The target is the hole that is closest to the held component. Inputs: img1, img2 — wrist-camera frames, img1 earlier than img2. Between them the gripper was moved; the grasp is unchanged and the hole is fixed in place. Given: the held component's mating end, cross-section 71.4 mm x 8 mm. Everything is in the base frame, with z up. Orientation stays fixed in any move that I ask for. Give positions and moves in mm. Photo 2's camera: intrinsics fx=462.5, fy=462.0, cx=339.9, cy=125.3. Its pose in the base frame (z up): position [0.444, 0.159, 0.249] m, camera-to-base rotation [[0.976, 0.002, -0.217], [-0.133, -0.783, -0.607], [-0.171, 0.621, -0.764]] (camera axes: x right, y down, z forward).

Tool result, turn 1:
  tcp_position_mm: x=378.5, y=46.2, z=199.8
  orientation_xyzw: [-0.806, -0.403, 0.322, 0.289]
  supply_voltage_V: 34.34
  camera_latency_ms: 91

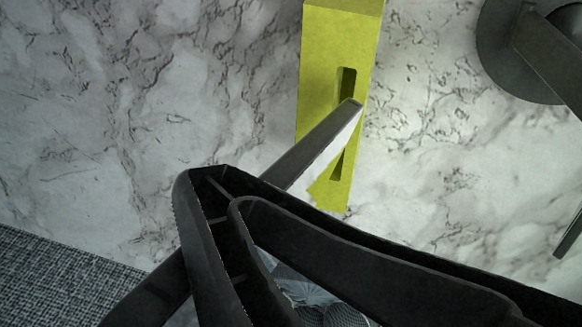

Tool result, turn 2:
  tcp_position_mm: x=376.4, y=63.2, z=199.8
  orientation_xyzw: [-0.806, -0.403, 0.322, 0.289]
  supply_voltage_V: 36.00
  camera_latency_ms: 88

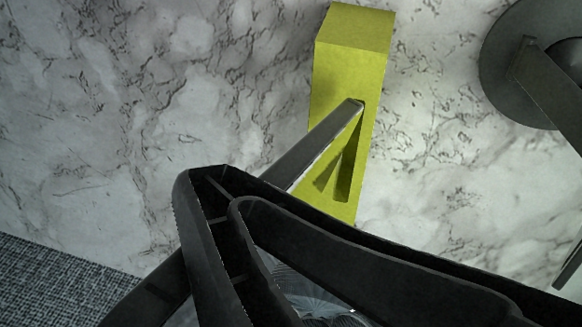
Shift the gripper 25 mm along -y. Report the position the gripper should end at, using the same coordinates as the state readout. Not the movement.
x=376.4, y=38.2, z=199.8
